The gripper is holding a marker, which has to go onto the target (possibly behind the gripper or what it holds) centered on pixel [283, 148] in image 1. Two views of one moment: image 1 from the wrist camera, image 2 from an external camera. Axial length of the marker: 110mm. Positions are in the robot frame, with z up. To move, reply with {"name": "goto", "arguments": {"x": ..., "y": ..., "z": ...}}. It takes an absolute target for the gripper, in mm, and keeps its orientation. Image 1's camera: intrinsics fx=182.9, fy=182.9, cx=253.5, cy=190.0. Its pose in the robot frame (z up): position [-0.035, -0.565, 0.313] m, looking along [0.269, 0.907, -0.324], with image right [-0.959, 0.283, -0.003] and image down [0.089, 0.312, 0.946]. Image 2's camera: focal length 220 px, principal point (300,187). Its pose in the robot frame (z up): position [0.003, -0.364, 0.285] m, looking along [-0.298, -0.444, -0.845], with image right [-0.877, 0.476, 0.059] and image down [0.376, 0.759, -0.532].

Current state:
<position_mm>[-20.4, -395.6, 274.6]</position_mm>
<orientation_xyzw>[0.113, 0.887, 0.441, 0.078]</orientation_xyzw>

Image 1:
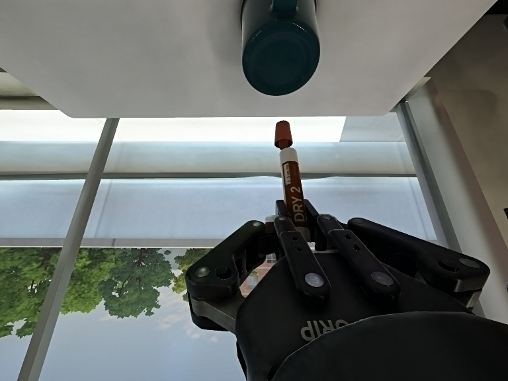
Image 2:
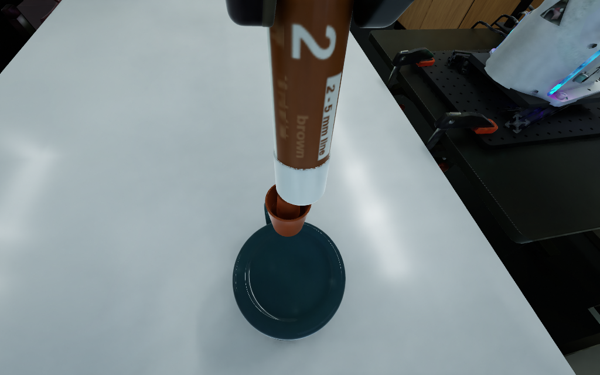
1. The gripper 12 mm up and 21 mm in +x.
{"name": "goto", "arguments": {"x": 0.6, "y": -395.6, "z": 286.6}}
